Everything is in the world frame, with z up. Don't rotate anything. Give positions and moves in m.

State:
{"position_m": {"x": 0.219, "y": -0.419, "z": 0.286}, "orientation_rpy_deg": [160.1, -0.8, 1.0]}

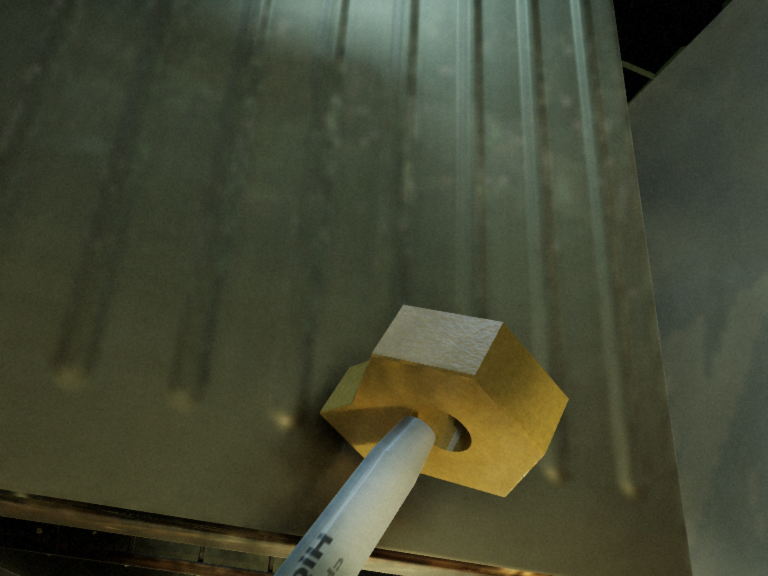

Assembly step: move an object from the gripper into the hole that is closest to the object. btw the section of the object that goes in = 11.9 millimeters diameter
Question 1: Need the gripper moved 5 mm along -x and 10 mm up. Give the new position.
{"x": 0.214, "y": -0.419, "z": 0.296}
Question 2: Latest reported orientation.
[160.1, -0.8, 1.0]
